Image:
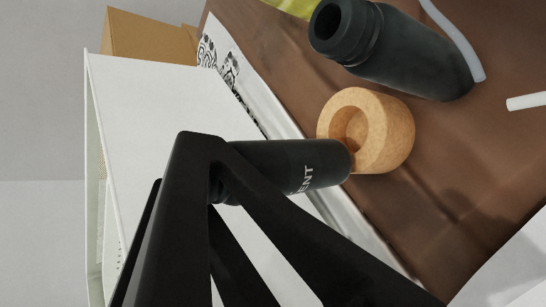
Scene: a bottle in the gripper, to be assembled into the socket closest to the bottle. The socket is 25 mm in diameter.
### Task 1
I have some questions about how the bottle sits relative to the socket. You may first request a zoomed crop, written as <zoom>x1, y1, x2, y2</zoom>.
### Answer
<zoom>210, 70, 390, 250</zoom>
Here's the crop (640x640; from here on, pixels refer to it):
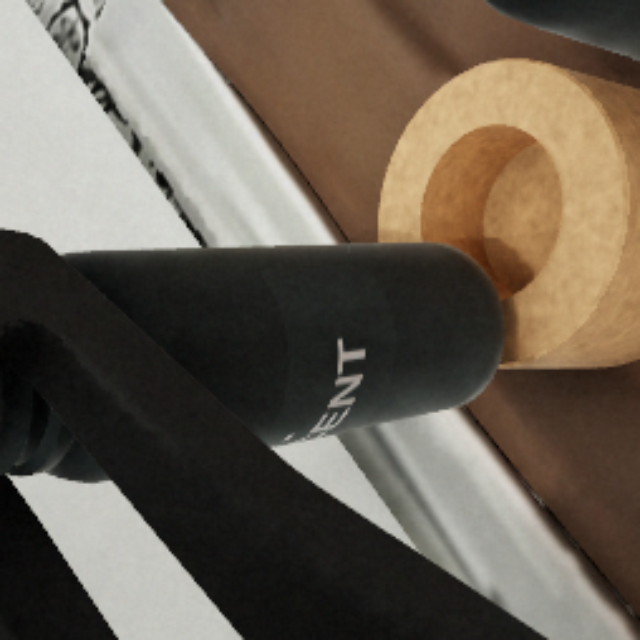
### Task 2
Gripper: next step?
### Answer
Tilt the bottle's back end 5° up in the image and 6° farther from the camera, pivoting on its leading end. Move the bottle 16 mm up in the image and 3 mm closer to the camera. Then slide it straight in.
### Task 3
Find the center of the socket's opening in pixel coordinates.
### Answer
(486, 213)
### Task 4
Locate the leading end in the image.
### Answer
(438, 325)
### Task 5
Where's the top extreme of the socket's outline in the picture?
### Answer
(495, 124)
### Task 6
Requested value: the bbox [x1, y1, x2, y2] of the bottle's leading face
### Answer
[373, 242, 511, 407]
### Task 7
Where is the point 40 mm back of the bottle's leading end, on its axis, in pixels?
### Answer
(231, 349)
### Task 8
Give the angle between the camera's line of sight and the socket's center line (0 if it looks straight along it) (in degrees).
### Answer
39°
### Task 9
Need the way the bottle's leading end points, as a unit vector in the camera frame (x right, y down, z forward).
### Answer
[0.73, -0.05, 0.68]
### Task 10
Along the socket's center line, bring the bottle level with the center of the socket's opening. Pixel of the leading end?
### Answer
(461, 326)
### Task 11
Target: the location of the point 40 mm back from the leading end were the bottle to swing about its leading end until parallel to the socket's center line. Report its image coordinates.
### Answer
(210, 317)
